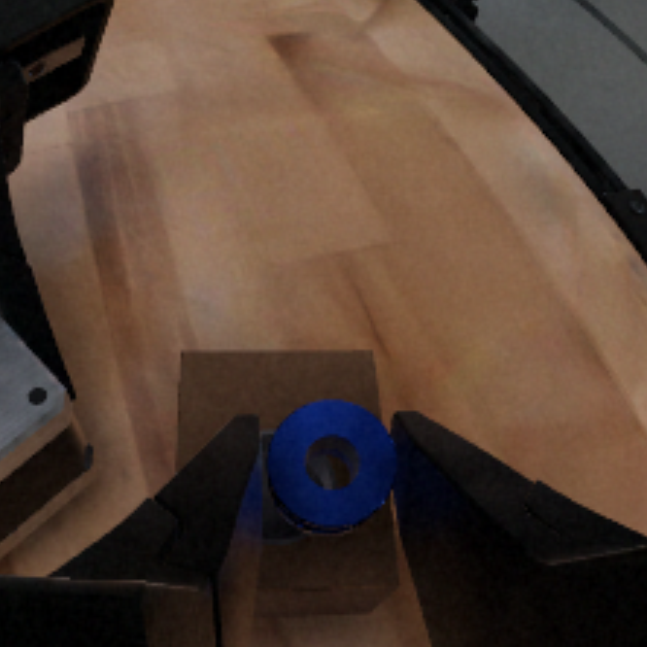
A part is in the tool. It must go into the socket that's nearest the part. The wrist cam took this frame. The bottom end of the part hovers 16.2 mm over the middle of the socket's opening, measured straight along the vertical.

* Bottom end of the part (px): (326, 479)
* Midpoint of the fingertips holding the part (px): (324, 439)
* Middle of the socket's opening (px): (274, 485)
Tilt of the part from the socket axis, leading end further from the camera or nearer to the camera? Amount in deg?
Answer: Further, 11°
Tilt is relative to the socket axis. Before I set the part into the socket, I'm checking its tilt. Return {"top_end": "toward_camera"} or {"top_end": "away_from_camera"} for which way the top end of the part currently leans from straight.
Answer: {"top_end": "toward_camera"}
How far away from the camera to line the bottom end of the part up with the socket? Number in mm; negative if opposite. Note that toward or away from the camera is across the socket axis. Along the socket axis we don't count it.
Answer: 2.8
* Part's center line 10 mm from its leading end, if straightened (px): (334, 456)
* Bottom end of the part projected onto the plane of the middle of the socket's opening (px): (315, 509)
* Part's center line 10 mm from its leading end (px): (330, 467)
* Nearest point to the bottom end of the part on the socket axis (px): (279, 452)
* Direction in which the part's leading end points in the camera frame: [0.05, 0.39, 0.92]
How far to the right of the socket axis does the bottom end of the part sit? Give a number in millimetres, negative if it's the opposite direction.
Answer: 8.9
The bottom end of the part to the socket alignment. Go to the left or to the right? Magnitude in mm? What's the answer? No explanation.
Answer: Left, 8.9 mm
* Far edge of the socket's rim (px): (287, 435)
